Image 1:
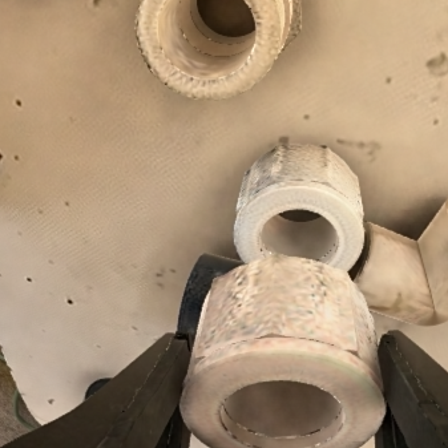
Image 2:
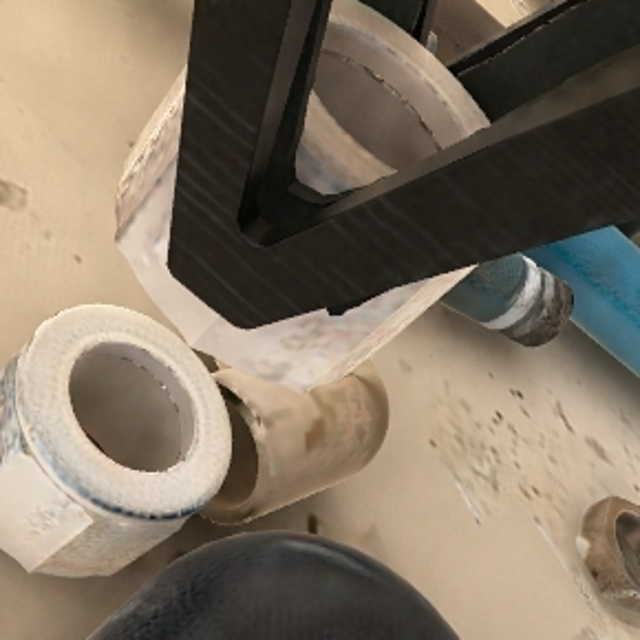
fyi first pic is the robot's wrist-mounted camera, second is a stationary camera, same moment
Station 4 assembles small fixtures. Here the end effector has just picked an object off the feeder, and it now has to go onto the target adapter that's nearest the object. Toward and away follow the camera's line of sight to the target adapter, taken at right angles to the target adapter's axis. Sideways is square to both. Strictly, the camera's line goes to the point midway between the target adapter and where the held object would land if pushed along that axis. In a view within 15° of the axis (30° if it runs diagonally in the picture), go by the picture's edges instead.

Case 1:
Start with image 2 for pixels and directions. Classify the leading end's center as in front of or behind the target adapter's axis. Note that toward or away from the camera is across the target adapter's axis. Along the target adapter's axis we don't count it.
in front
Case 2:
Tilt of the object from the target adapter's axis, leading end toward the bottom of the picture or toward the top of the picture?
down
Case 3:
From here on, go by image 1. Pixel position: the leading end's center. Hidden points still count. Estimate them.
(285,323)
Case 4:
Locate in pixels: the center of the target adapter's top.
(298,242)
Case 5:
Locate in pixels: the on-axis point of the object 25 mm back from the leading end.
(282,411)
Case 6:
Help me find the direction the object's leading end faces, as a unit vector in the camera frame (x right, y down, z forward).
[0.06, -0.43, 0.90]
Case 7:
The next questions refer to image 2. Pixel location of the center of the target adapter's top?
(134,405)
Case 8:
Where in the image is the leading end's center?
(247,262)
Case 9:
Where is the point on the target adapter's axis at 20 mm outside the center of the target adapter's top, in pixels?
(206,339)
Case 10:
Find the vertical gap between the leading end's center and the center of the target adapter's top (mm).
35.7 mm
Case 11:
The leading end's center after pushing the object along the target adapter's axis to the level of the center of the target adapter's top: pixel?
(110,394)
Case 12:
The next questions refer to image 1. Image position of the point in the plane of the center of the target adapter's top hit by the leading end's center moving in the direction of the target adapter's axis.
(291,231)
